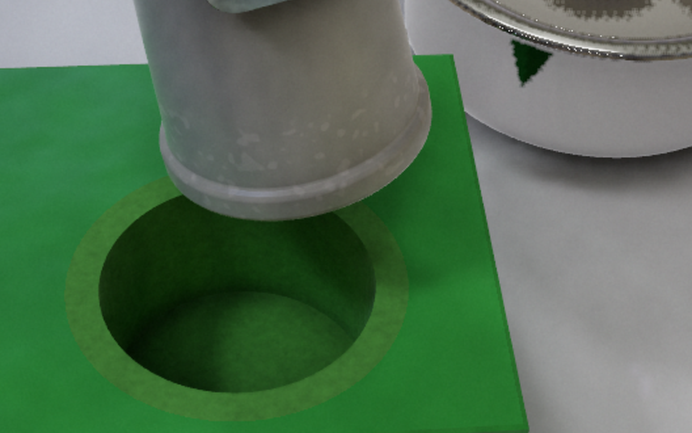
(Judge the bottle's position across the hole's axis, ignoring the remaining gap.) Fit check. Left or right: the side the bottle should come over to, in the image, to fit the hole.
Left
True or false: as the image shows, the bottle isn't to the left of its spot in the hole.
True
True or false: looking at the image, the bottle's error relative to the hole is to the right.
True
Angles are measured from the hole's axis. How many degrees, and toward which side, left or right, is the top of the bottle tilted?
10.9 degrees, left
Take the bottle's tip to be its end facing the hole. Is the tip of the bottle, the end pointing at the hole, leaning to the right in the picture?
Yes
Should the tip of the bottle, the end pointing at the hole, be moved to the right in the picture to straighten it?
No
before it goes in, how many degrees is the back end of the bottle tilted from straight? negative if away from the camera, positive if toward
-6.1°
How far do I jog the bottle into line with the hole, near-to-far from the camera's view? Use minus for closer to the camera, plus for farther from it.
-16.3 mm
